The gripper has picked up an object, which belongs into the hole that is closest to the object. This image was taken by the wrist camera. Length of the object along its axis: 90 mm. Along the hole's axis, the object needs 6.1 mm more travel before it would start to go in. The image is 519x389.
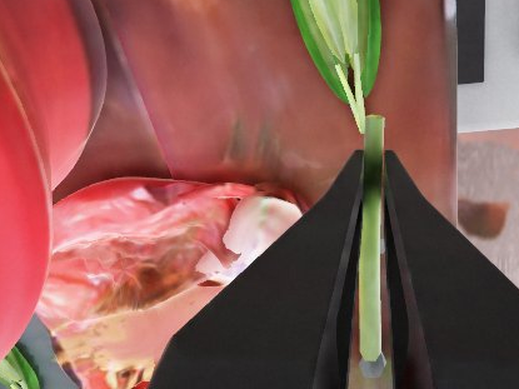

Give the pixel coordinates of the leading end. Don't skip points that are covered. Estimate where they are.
(370, 352)

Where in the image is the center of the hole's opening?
(372, 363)

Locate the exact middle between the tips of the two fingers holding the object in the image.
(373, 163)

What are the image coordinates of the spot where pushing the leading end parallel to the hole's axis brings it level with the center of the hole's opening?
(373, 362)

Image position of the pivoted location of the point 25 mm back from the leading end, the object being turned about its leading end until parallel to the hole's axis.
(358, 305)

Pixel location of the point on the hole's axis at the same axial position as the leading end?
(370, 352)

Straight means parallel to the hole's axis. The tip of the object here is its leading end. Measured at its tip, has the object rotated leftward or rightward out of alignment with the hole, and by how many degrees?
Leftward, 12.6°

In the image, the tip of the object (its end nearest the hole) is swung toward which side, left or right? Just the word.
left

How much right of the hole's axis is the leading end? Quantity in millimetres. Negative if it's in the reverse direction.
0

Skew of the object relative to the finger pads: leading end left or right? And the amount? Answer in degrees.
0.1 degrees right

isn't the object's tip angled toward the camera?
yes

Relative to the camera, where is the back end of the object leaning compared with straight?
Away from the camera
